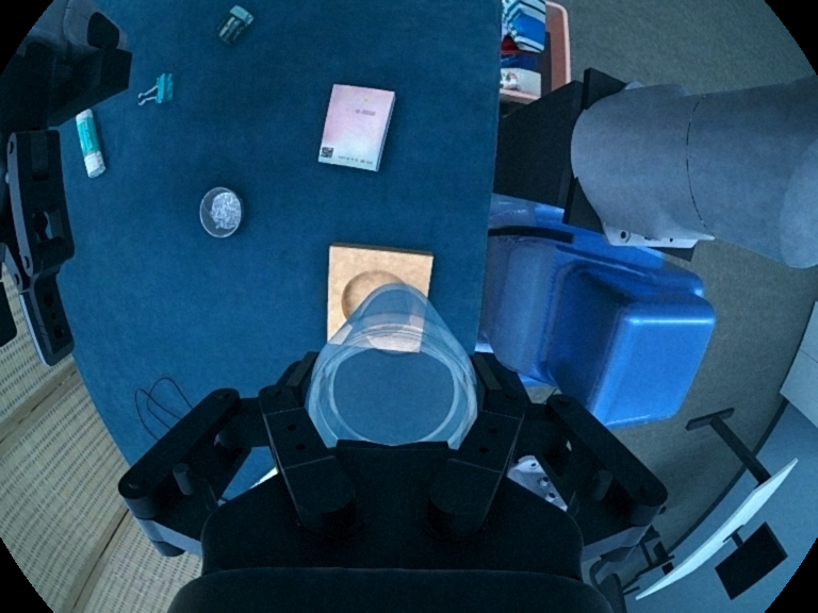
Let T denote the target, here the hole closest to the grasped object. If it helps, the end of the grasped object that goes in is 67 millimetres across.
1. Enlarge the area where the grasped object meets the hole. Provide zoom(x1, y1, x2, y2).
zoom(150, 120, 620, 590)
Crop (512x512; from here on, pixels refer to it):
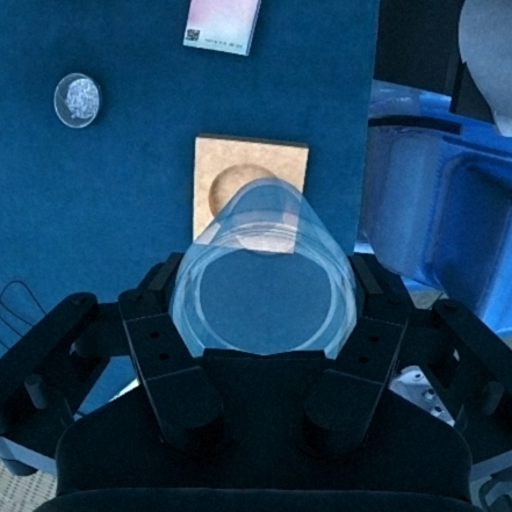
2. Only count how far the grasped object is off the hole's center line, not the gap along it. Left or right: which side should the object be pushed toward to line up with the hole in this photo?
left
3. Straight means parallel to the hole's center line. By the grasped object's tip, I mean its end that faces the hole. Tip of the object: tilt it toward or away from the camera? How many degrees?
Toward, 14°
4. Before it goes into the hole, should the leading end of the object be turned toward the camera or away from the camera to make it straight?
toward
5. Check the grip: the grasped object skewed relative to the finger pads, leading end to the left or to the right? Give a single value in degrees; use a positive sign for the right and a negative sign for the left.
0
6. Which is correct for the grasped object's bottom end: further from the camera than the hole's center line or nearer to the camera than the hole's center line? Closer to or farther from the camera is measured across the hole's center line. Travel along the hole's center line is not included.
Further
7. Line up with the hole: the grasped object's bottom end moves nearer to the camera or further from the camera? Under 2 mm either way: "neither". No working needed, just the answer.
Nearer
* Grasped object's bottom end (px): (268, 216)
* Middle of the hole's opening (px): (247, 201)
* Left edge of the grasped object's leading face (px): (229, 211)
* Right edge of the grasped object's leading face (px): (307, 222)
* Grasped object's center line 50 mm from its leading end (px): (268, 230)
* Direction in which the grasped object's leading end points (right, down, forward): [-0.03, -0.15, 0.99]
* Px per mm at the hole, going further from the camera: 1.1
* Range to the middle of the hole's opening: 31.0 cm
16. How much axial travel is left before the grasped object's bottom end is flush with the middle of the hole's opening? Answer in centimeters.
Hard to tell at this size: about 0.00 to 3.20 cm. A closer look would help.
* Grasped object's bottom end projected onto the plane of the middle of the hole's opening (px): (269, 207)
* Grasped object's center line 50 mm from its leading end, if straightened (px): (266, 246)
